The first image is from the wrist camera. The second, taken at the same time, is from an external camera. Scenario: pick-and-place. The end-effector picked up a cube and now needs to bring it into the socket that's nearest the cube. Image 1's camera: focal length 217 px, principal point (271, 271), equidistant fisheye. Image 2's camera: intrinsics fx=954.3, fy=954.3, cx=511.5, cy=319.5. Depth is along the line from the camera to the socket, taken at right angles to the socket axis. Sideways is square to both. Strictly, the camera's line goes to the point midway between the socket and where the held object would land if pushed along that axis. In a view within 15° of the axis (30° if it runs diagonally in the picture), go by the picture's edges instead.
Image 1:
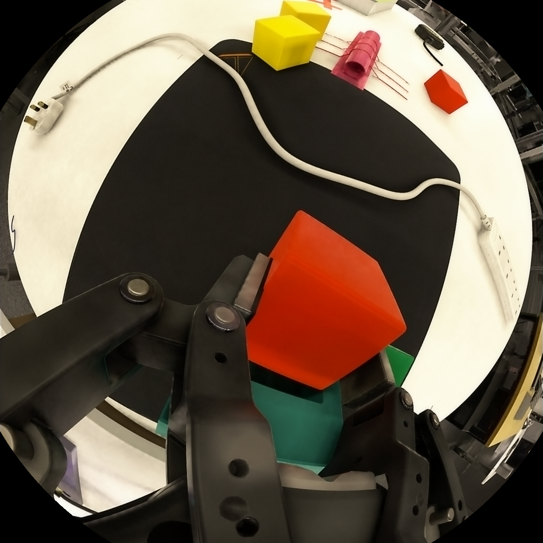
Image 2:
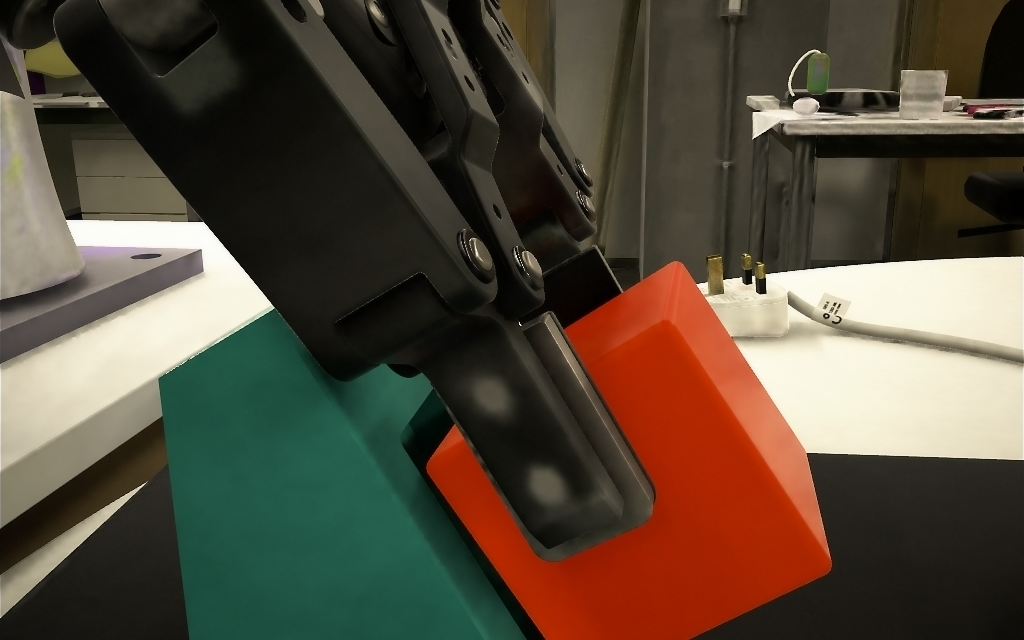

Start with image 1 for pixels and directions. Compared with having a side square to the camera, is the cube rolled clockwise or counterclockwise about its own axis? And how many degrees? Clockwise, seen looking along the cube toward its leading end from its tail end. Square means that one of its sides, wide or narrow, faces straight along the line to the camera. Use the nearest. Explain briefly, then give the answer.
Across its leading end, its midline runs from (240, 309) to (322, 351)
Square to the camera, that would run from (248, 299) to (319, 365)
So it's rolled about 23° counterclockwise
=> Counterclockwise, 23 deg
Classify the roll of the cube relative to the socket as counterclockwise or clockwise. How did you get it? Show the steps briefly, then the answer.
Across its leading end, its midline runs from (240, 309) to (322, 351)
Matched to the socket, that would run from (239, 310) to (322, 350)
So it's rolled about 2° clockwise
=> Clockwise
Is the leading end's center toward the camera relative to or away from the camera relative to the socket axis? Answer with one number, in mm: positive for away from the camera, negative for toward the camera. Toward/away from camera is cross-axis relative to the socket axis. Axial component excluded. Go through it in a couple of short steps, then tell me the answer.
Image 1: leading end at (283, 332), socket at (279, 344)
Image 2: leading end at (527, 518), socket at (501, 494)
Let g be the gap along the axis, d the offset away from image 1's camera, and s the offset to the right in image 1
s ≈ -2.3 mm
In image 1 it looks 5.9 mm out along the axis: 0.74 g + 0.67 d + 0.01 s = 5.9
In image 2 it looks 6.6 mm across the axis (down is positive): 1.0 d - 0.09 s = 6.6
Solving: g = 2.2 mm, d = 6.4 mm
=> 6.4
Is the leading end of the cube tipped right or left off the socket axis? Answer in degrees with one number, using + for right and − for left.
-3
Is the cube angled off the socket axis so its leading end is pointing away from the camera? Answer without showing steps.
Yes
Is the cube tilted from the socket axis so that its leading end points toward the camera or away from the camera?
Away
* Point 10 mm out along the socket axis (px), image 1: (290, 332)
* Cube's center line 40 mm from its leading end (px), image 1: (334, 277)
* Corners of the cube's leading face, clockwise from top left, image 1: (252, 281), (322, 320), (321, 392), (222, 348)
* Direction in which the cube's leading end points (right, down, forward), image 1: [-0.48, 0.71, 0.52]
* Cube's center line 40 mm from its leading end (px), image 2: (701, 422)
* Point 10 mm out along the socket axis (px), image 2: (544, 473)
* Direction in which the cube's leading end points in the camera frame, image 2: [-0.80, 0.51, 0.31]
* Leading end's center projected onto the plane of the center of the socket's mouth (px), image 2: (518, 523)
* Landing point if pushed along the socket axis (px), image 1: (281, 335)
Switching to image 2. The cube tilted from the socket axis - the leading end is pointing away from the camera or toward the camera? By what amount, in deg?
Away, 2 deg
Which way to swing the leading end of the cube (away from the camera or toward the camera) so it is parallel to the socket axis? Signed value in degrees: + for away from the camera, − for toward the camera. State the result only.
-2
